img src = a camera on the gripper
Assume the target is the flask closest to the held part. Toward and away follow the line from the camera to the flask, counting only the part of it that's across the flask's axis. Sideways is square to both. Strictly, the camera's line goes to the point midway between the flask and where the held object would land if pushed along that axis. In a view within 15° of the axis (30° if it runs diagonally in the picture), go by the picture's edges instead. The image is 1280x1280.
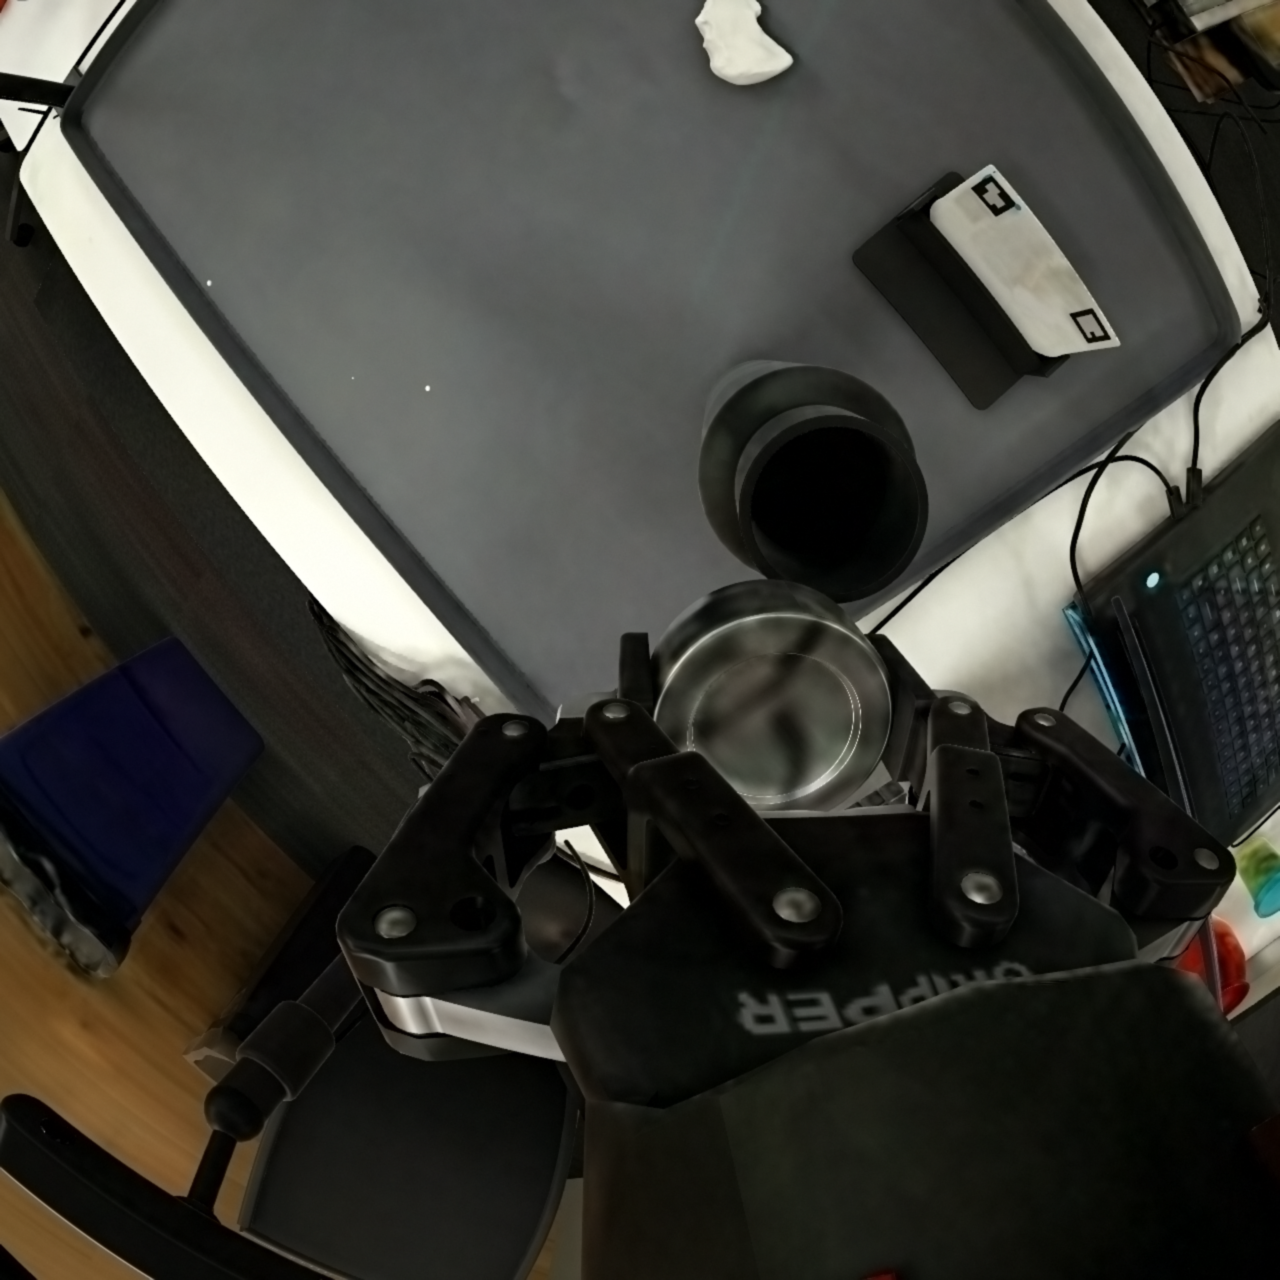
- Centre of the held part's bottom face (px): (759, 686)
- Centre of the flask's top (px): (836, 513)
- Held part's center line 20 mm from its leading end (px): (774, 727)
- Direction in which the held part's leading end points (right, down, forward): [-0.01, -0.39, 0.92]
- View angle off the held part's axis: 29.2 degrees
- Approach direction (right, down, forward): [0.10, -0.42, 0.90]

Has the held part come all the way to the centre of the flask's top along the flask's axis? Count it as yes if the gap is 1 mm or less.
No
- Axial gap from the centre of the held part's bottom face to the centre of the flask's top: 1.45 cm
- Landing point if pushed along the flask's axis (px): (756, 661)
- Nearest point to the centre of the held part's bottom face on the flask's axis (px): (847, 528)

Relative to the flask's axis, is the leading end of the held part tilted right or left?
Left

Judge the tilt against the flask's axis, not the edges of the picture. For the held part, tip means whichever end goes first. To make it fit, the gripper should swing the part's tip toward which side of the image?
Right

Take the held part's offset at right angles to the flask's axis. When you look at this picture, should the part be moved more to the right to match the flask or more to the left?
right

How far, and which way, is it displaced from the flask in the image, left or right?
32.1 mm left

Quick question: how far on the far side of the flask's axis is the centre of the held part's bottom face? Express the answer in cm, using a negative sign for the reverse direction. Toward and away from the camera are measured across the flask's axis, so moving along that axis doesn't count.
3.22
